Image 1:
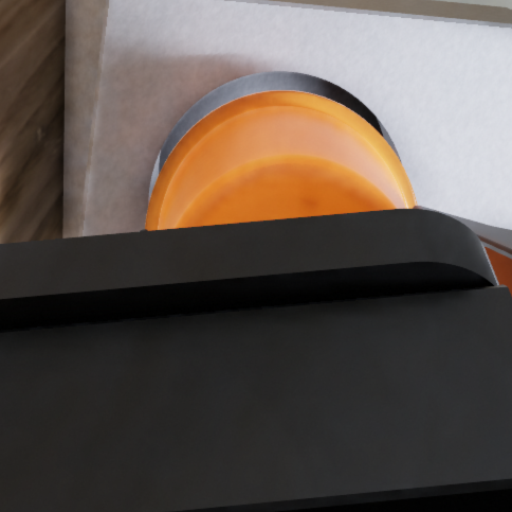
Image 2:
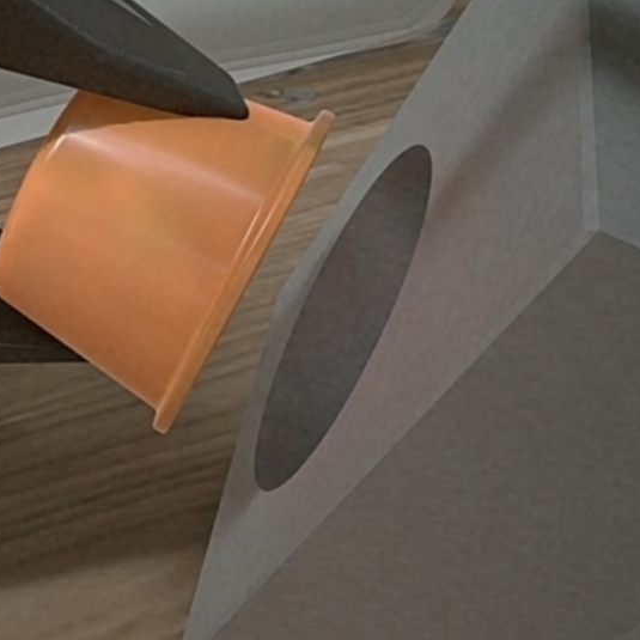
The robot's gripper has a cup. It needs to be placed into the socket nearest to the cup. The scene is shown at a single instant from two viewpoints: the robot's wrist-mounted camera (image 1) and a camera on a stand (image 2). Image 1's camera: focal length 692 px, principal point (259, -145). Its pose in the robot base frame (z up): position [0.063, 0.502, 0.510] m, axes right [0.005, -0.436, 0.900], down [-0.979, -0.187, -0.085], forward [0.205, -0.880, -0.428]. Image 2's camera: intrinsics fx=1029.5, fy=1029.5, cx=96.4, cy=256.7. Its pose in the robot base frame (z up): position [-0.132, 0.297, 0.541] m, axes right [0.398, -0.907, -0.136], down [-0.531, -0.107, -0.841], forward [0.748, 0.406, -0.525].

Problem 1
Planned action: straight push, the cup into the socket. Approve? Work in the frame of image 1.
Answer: No. Tilt the cup's back end 7 degrees farther from the camera, pivoting on its leading end. Then slide it straight in.
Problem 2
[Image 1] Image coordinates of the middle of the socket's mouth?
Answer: (278, 204)
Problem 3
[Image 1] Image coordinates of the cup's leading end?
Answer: (283, 233)
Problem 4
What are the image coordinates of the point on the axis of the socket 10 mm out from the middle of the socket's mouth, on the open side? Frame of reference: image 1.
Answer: (281, 222)
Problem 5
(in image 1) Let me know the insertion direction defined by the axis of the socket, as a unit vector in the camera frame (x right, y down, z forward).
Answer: [-0.03, 0.08, 1.00]
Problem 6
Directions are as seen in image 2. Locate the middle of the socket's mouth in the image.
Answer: (335, 316)
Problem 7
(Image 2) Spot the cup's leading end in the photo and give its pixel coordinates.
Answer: (249, 276)
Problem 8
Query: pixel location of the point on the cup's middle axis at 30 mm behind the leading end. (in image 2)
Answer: (99, 196)
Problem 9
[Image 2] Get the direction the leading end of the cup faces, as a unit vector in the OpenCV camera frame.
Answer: [0.87, 0.47, -0.12]
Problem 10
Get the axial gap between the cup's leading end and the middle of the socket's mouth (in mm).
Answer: 16.4 mm
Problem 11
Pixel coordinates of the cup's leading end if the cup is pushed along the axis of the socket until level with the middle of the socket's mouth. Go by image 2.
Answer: (335, 315)
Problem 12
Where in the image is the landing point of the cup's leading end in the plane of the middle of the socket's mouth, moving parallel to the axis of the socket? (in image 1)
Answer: (278, 203)
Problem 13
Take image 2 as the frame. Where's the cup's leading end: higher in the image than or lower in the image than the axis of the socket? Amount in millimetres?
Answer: higher, 0.2 mm
